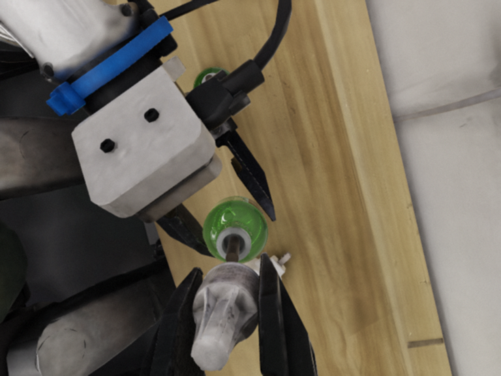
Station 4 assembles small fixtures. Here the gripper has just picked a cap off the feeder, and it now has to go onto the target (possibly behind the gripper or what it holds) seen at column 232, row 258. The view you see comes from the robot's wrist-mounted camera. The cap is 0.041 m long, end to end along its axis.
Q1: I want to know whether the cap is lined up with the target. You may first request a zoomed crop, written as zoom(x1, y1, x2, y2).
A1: zoom(150, 230, 260, 340)
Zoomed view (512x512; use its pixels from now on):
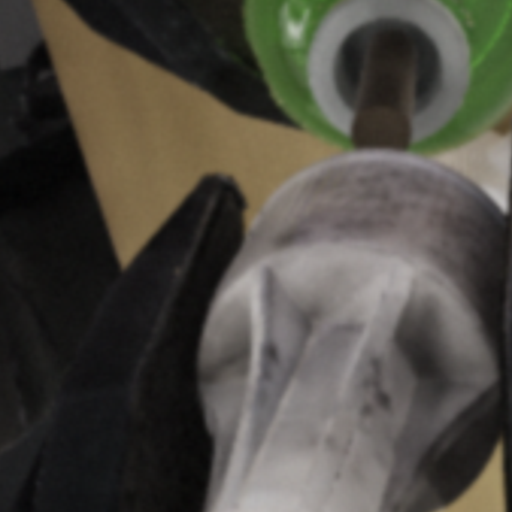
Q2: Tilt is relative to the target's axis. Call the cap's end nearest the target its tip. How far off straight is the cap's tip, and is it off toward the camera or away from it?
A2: 3°, toward the camera
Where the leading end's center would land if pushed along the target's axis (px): [395, 172]
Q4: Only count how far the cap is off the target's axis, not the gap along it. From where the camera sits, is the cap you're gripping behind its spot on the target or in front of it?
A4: Behind
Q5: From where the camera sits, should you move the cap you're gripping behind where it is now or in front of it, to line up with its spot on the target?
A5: In front
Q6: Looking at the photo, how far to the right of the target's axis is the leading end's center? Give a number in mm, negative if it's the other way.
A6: 2.0
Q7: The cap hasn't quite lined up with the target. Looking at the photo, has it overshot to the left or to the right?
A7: It has overshot to the right.
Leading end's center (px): [385, 289]
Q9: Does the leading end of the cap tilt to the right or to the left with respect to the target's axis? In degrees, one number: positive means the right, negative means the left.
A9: 8
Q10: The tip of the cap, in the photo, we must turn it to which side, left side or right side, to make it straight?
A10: left
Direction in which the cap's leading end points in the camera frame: [0.13, -0.16, 0.98]
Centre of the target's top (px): [381, 134]
